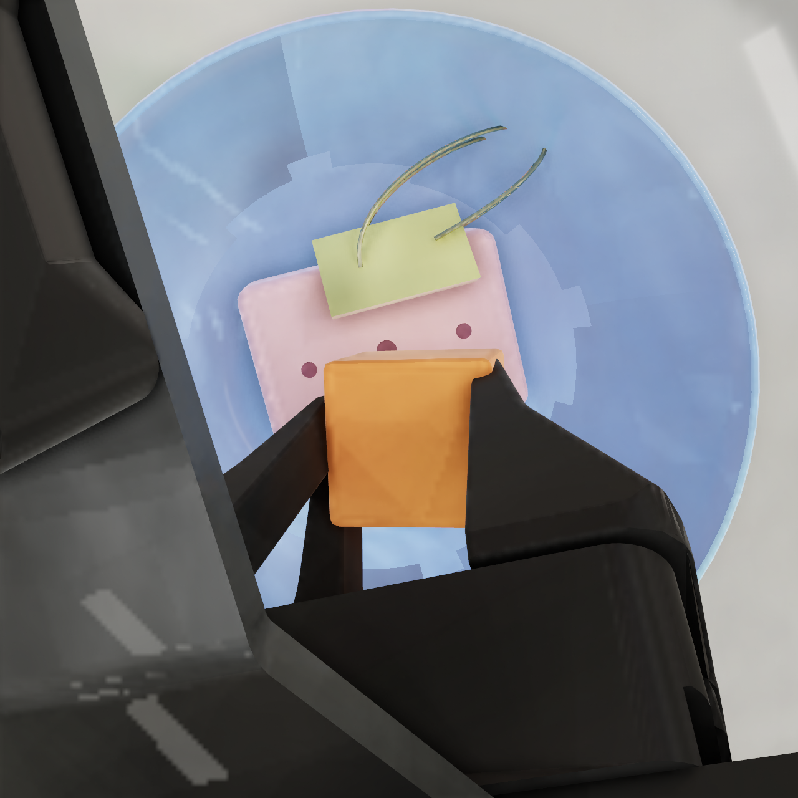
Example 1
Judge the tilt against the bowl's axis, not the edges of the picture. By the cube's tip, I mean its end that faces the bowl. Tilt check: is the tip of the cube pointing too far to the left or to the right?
right
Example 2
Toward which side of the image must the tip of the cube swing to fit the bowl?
Left
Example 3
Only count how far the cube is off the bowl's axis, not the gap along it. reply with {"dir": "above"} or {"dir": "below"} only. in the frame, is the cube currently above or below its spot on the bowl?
{"dir": "below"}
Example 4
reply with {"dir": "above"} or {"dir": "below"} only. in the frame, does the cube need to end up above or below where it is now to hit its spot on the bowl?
{"dir": "above"}
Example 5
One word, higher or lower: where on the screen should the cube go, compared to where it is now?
higher
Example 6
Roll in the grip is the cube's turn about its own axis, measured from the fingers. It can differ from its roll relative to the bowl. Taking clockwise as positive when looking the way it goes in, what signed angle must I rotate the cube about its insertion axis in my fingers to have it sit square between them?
-12°
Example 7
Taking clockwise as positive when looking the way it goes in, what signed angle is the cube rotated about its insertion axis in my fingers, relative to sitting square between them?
12°
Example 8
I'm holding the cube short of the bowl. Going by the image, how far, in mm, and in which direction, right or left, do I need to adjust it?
6 mm, left
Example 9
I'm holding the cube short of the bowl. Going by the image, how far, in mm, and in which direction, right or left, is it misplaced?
6 mm, right
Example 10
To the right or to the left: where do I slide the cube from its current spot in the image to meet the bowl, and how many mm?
To the left, 6 mm
